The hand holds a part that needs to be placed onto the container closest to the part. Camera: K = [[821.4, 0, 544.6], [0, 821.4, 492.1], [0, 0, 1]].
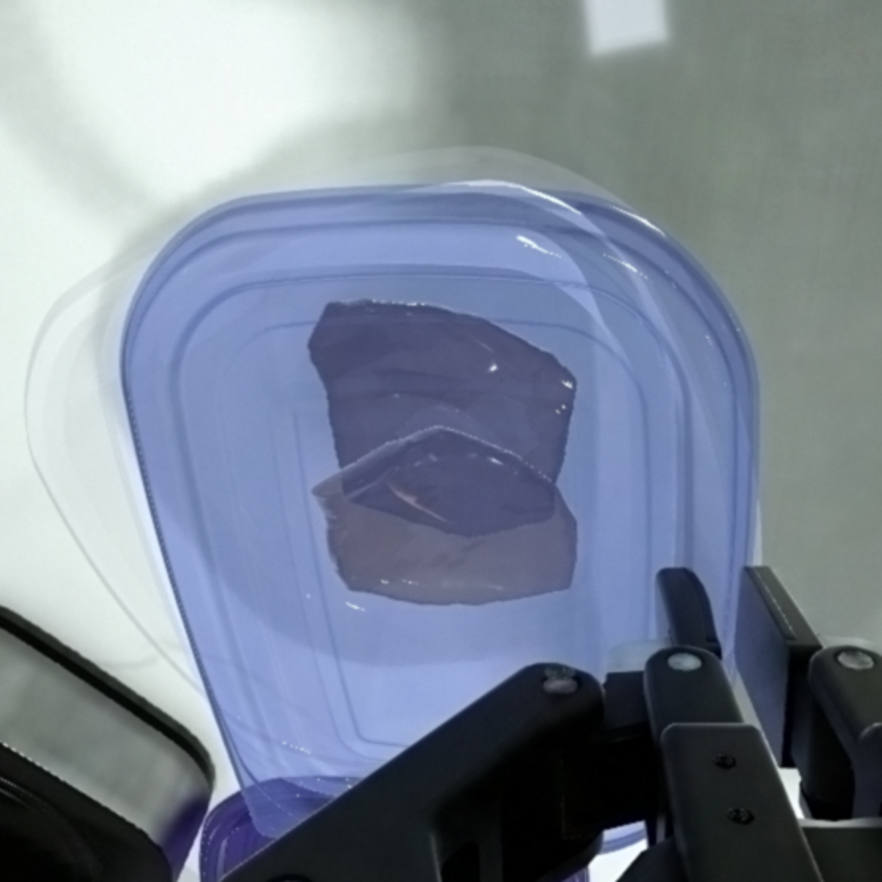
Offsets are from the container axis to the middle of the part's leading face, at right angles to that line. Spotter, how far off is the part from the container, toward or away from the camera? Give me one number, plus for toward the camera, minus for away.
+6.3 mm
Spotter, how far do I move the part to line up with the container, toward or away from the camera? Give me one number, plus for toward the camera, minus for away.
-6.3 mm
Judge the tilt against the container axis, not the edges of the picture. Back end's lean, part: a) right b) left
b
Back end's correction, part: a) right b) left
a
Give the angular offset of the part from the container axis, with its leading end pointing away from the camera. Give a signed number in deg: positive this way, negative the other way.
1
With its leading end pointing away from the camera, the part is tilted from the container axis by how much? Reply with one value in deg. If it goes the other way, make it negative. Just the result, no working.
1
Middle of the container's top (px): (408, 581)
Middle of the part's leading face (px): (451, 593)
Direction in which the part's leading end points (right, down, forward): [0.08, -0.51, 0.86]
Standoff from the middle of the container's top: 8.4 mm
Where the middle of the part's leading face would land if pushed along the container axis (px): (455, 568)
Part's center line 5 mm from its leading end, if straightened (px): (448, 609)
